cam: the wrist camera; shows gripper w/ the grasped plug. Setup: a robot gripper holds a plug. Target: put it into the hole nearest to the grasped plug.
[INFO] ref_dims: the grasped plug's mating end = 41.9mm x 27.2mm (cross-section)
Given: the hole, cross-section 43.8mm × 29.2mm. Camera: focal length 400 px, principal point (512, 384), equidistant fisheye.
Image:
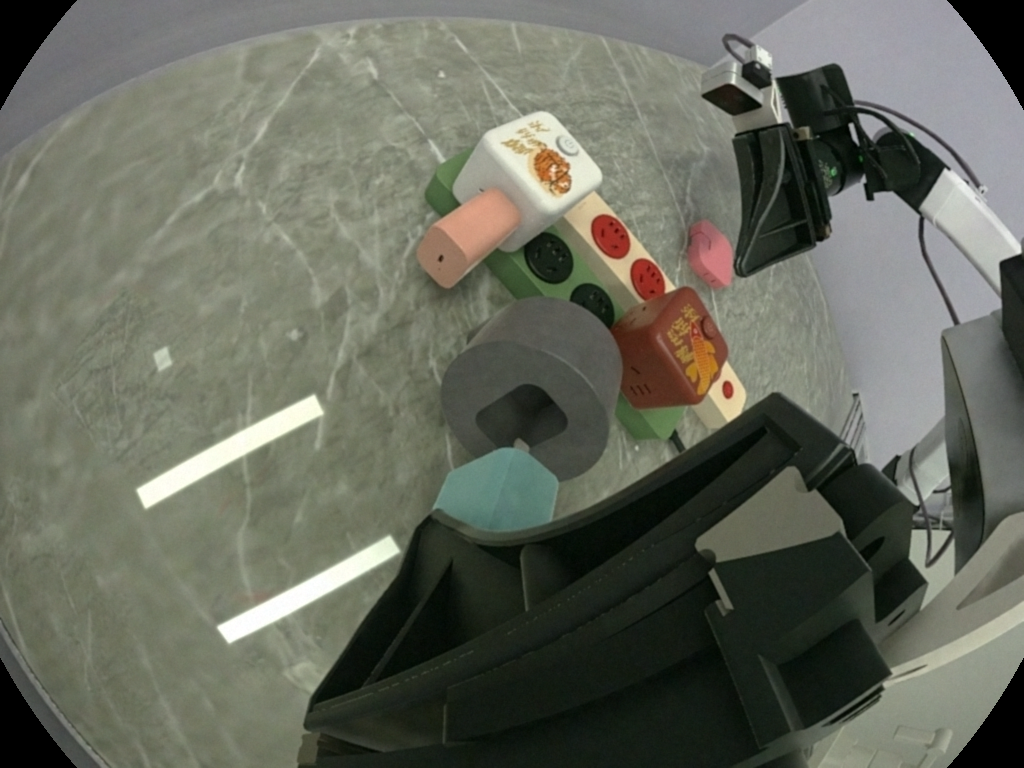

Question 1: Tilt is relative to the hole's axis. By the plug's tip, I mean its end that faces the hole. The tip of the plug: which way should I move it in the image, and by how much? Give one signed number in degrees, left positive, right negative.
-7°

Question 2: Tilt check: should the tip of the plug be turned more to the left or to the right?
right

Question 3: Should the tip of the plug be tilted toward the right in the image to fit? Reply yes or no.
yes

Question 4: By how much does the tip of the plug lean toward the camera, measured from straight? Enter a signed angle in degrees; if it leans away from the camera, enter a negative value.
4°

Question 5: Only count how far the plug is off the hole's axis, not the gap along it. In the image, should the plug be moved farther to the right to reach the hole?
No

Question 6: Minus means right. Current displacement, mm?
-2.1 mm

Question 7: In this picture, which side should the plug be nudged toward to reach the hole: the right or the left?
It should be nudged toward the left.

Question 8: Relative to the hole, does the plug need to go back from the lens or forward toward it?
Back from the lens, 11.6 mm.

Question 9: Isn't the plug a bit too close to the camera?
Yes

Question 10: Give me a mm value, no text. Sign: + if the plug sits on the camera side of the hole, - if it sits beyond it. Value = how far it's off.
11.6
